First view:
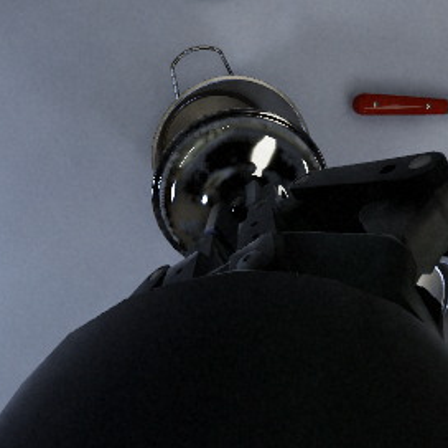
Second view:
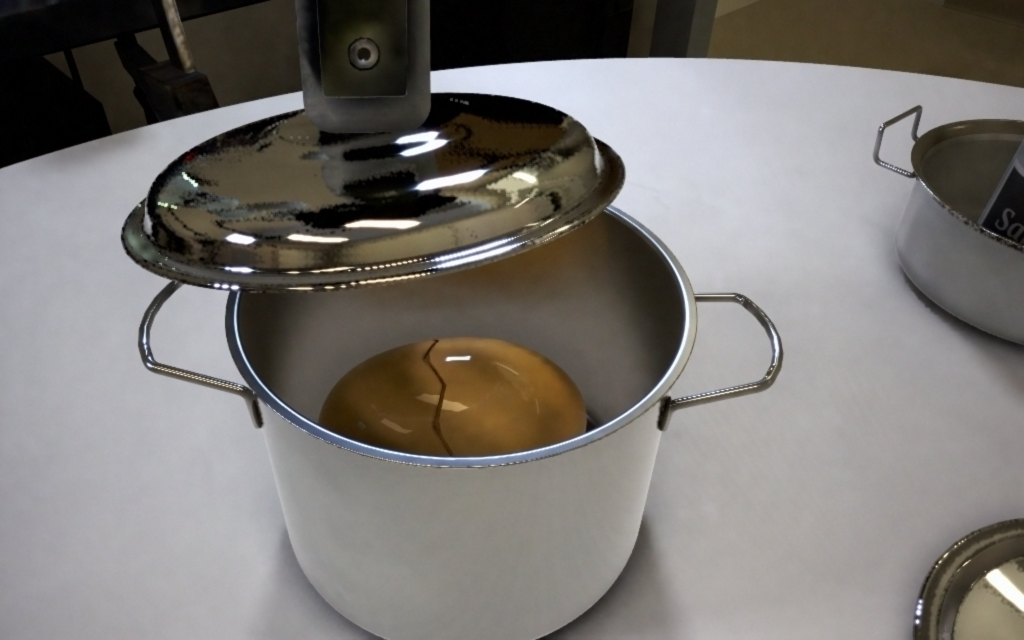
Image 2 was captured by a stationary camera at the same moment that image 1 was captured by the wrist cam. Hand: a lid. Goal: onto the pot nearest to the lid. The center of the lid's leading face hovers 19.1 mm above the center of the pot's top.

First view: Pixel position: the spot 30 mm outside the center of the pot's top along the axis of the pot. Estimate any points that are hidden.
(248, 165)

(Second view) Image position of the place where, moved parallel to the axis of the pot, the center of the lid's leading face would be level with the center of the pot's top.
(387, 263)

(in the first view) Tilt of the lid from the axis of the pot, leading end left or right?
right

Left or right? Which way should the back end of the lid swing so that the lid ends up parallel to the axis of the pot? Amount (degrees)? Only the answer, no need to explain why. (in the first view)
right, 8 deg

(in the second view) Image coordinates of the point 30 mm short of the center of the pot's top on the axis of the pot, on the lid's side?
(464, 155)

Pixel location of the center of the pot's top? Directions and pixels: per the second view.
(465, 286)

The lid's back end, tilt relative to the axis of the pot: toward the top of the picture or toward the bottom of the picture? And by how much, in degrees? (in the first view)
down, 11 deg

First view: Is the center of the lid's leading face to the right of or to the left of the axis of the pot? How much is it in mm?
left, 0.3 mm

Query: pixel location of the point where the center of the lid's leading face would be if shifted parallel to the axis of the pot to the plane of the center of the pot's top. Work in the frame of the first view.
(236, 190)

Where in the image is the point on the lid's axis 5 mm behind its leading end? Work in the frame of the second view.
(376, 159)

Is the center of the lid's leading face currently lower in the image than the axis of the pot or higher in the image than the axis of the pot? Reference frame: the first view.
lower

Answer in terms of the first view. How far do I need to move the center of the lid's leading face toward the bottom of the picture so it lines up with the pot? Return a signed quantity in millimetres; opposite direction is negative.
-18.4

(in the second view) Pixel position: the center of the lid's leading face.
(380, 184)

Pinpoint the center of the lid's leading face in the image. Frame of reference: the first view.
(243, 197)

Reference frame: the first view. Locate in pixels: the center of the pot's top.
(236, 159)

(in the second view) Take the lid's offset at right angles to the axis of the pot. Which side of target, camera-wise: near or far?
Far.

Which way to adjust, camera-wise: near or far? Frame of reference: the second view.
Near.
